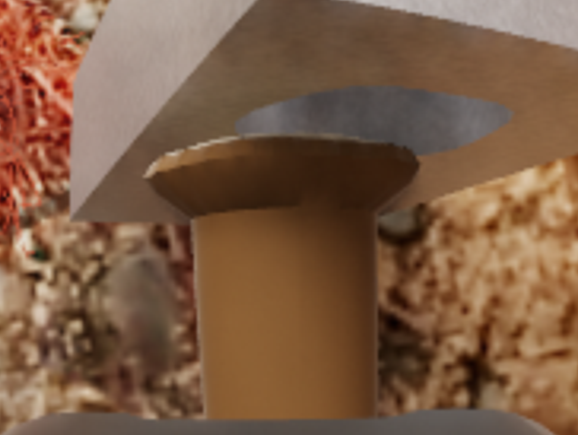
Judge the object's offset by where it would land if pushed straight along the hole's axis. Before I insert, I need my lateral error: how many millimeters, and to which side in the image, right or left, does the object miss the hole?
18.3 mm, left
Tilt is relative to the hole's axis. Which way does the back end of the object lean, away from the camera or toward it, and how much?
Away from the camera, 3.1 degrees.
